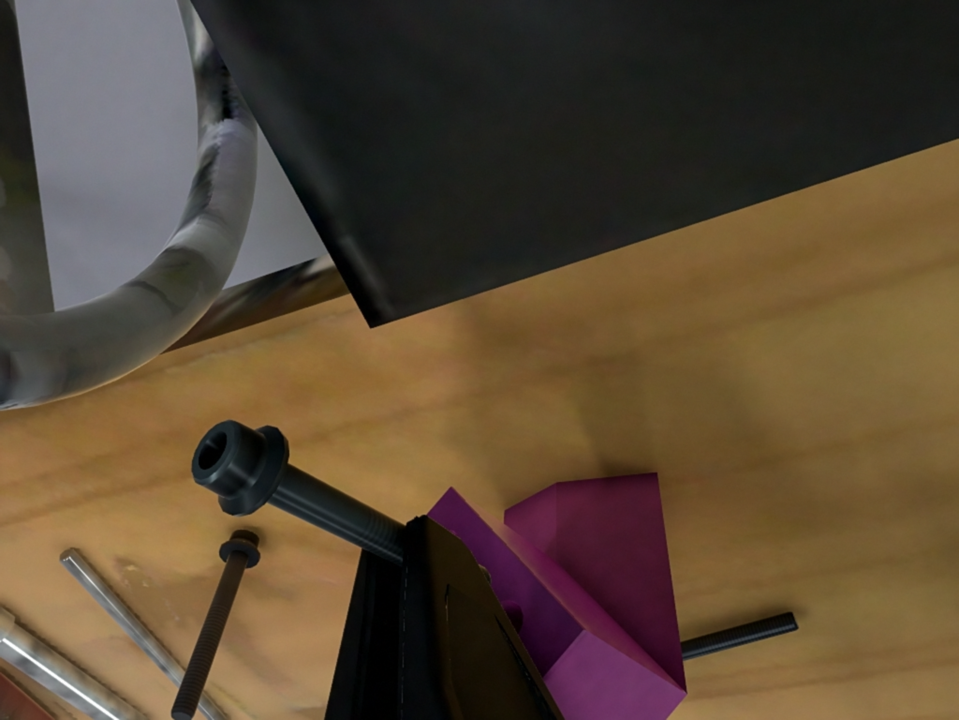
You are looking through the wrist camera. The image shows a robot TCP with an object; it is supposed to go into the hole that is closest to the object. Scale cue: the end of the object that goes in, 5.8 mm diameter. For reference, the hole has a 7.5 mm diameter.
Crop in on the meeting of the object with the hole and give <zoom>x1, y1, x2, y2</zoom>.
<zoom>370, 480, 580, 690</zoom>
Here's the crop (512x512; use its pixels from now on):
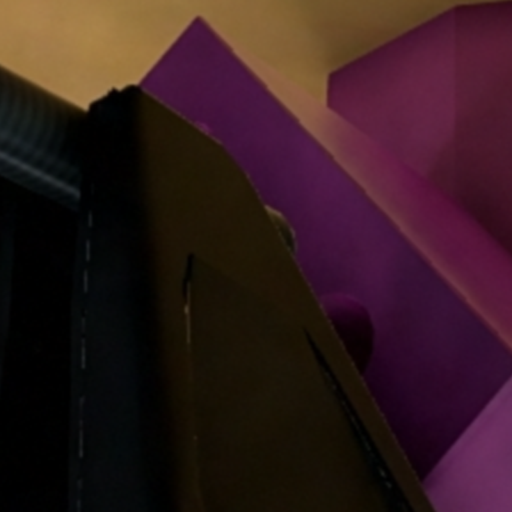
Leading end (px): (267, 254)
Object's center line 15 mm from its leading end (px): (130, 185)
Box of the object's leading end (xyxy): [233, 214, 301, 296]
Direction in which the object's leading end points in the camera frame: [0.58, 0.48, 0.65]
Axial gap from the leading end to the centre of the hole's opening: 10.6 mm
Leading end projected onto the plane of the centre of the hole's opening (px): (345, 301)
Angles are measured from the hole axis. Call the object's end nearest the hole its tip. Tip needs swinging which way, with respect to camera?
Away from the camera.
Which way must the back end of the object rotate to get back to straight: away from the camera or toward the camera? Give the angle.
Toward the camera, 2°
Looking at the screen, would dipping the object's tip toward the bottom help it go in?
Yes
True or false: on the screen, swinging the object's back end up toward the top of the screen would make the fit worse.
False
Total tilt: 3 degrees
